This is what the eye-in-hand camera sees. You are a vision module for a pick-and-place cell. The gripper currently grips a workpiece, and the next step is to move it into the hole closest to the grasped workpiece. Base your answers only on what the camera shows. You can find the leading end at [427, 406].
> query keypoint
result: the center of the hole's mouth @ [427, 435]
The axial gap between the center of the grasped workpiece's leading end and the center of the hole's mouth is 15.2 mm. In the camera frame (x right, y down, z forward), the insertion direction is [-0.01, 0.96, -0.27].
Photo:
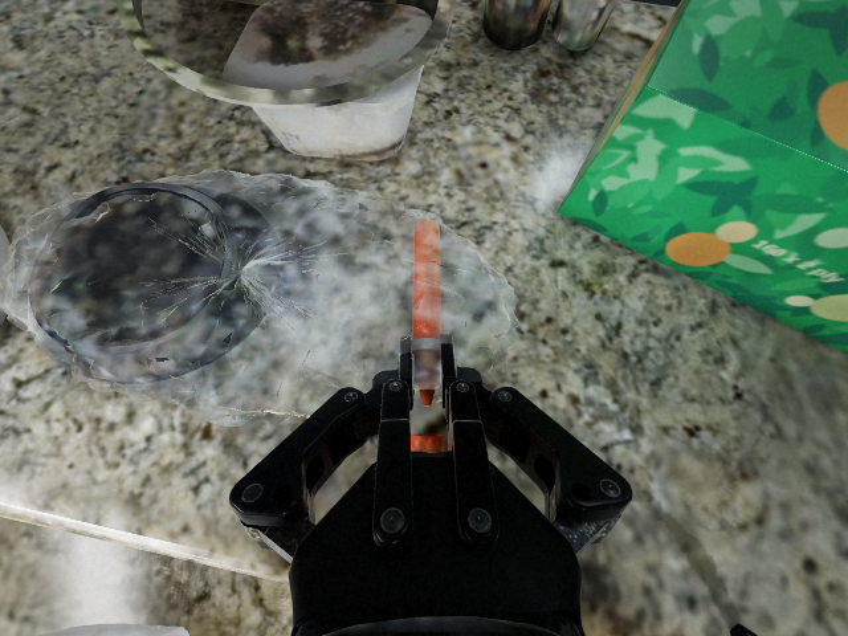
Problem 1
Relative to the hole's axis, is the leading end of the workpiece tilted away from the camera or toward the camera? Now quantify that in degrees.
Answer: Toward, 5°
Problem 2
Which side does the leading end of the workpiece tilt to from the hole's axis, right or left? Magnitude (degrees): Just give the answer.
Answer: Right, 1°
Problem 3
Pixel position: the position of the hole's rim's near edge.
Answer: [427, 435]
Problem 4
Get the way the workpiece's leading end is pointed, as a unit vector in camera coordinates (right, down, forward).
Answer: [0.00, 0.94, -0.34]
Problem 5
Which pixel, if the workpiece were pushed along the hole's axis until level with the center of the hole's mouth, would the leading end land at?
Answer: [426, 436]
